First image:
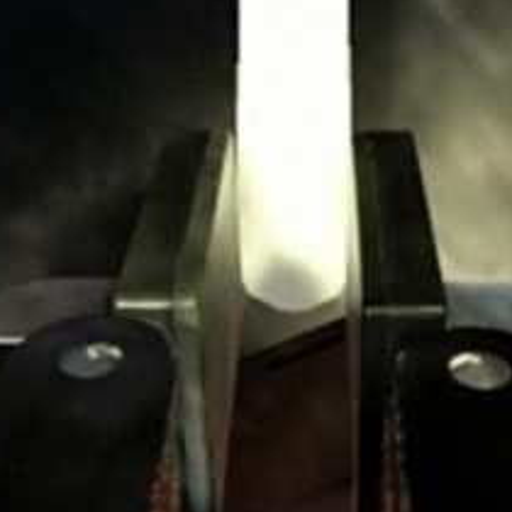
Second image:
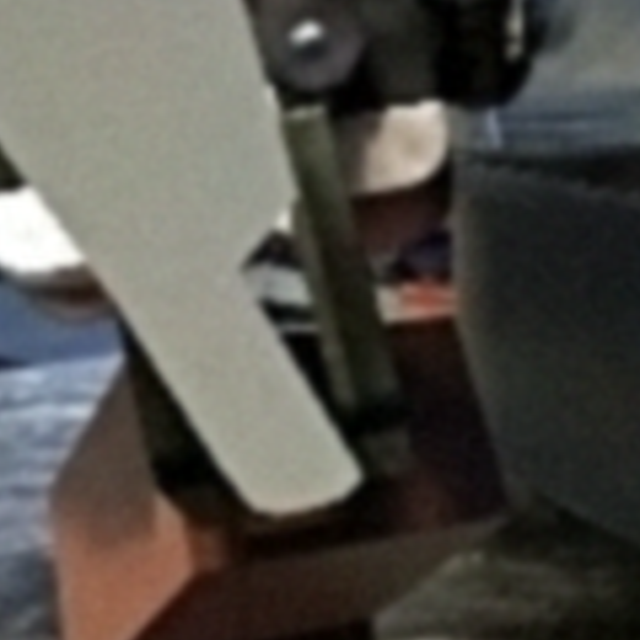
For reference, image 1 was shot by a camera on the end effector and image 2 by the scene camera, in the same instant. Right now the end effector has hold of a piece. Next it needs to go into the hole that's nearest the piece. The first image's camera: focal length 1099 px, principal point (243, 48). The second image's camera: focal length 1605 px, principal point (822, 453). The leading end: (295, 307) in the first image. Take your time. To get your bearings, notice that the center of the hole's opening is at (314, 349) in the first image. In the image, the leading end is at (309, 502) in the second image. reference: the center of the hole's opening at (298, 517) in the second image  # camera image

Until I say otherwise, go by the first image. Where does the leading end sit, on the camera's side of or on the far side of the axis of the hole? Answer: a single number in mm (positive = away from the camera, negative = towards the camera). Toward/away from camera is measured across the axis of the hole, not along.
-0.3
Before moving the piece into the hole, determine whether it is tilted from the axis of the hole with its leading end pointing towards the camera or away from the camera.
away
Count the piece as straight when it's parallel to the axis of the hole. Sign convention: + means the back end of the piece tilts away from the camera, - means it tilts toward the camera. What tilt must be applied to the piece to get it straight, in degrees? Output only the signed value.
+8.2
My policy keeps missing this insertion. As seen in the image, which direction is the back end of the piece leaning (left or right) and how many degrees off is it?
Right, 22.3 degrees
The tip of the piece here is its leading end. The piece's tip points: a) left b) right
a
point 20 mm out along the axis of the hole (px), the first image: (237, 203)
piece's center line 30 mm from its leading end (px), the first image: (288, 56)
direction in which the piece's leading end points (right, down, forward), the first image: [0.04, 0.94, 0.33]
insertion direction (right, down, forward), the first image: [0.44, 0.87, 0.25]
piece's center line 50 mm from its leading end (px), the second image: (236, 358)
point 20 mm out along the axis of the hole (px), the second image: (353, 463)
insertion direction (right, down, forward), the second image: [-0.55, 0.32, 0.77]
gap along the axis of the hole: 5.8 mm
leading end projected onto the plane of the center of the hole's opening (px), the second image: (294, 516)
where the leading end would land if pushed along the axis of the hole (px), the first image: (317, 348)
